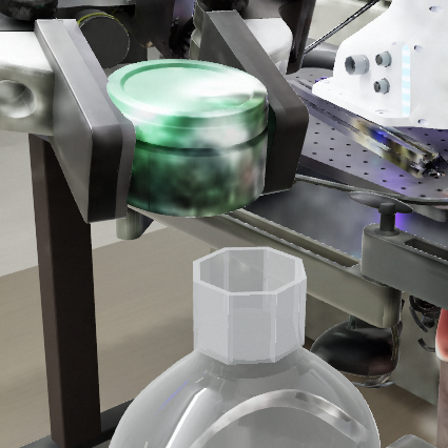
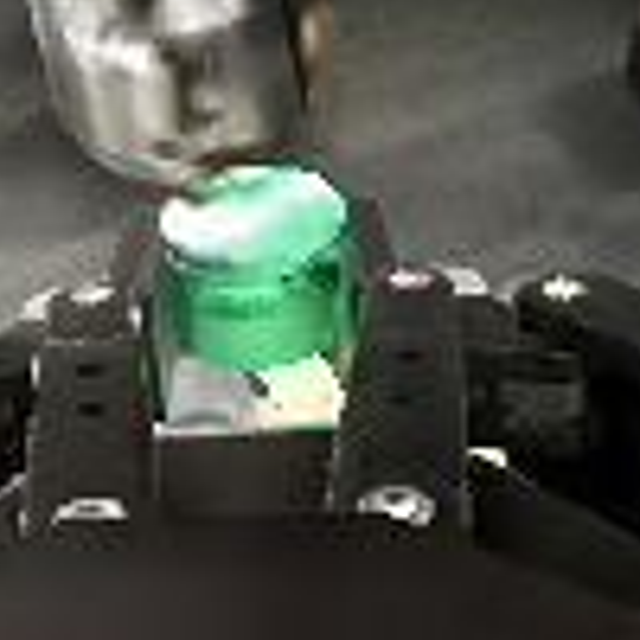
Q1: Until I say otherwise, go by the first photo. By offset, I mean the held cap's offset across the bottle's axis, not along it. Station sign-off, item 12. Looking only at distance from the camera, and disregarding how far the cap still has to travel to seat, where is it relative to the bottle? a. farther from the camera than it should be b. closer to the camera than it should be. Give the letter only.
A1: b
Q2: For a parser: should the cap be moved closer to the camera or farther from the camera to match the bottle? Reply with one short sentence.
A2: It should be moved farther from the camera.
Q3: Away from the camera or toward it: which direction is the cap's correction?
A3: Away from the camera.
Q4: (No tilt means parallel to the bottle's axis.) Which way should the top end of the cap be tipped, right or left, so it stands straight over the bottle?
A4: It should be tipped left.
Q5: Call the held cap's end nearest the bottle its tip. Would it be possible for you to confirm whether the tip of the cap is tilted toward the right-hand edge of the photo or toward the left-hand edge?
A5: It is tilted toward the left-hand edge.
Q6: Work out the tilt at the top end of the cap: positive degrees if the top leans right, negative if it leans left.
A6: +2.9°
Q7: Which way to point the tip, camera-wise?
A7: Toward the camera.
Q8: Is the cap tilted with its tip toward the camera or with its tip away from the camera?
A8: It's tilted 6.9° with its tip away from the camera.
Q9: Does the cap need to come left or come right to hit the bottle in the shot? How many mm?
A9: Right, 12.7 mm
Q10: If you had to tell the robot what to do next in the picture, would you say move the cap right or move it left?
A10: I'd say move it right.
